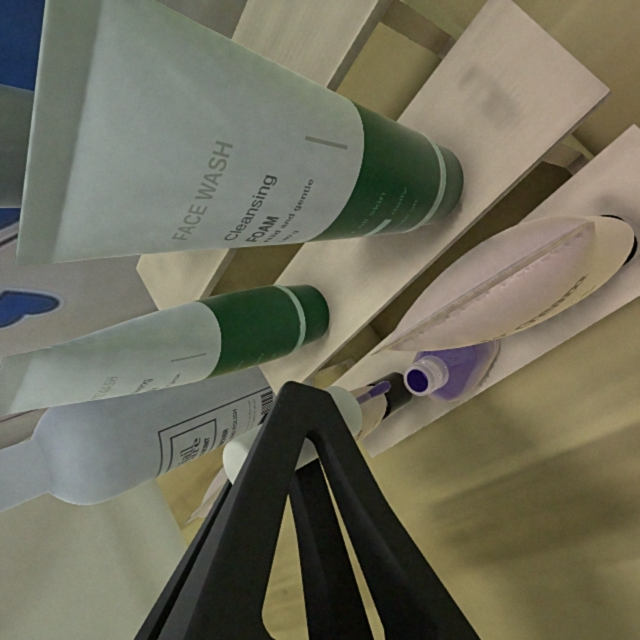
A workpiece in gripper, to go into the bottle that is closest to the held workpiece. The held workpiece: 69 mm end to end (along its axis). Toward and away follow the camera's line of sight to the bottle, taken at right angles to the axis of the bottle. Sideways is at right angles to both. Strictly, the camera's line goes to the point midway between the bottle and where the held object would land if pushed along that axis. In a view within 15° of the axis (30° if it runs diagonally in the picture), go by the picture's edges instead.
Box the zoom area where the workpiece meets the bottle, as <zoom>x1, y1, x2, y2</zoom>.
<zoom>330, 320, 450, 440</zoom>
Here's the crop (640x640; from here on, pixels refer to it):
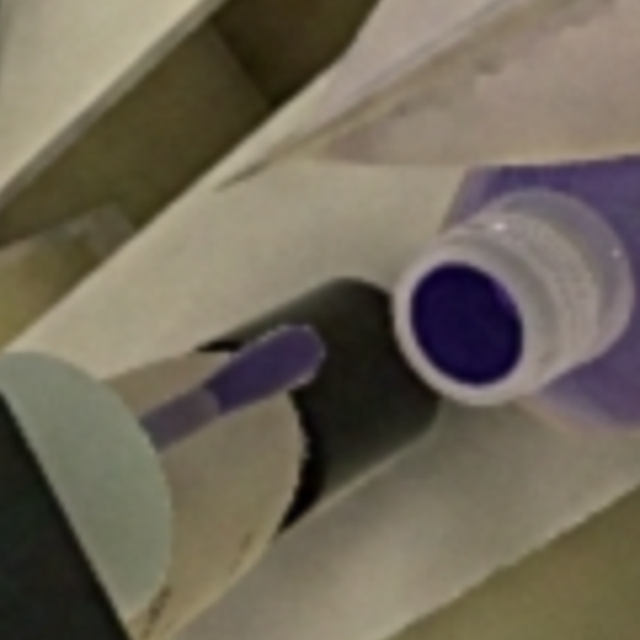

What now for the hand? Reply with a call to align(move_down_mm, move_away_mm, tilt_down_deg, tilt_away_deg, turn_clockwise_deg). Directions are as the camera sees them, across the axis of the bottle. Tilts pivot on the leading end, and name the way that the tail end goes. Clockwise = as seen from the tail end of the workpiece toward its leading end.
align(4.1, -2.6, 0, 0, 0)

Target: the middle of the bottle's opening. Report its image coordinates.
(464, 325)

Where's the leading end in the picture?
(305, 346)

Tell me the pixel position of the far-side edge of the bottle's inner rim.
(419, 350)

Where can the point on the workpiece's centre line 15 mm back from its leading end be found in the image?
(178, 418)

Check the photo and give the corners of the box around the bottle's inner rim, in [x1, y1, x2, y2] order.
[409, 264, 521, 386]

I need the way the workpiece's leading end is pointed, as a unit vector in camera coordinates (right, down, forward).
[0.65, -0.19, 0.73]

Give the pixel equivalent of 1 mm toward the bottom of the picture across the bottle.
14.4

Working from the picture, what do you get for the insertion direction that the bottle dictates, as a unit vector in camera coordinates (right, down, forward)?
[0.65, -0.19, 0.73]

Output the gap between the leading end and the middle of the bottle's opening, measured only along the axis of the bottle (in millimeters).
14 mm

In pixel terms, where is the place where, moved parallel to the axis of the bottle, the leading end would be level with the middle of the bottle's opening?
(407, 290)
